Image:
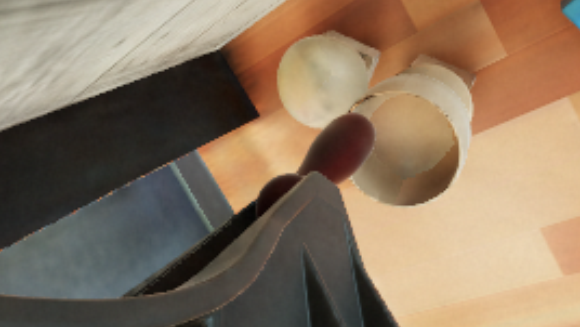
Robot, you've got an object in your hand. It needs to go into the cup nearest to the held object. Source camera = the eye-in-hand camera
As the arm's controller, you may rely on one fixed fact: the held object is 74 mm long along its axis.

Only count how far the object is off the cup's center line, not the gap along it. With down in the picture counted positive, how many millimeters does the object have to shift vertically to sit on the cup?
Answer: 5 mm

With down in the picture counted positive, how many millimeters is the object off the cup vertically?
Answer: -5 mm

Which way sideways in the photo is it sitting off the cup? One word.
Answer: left
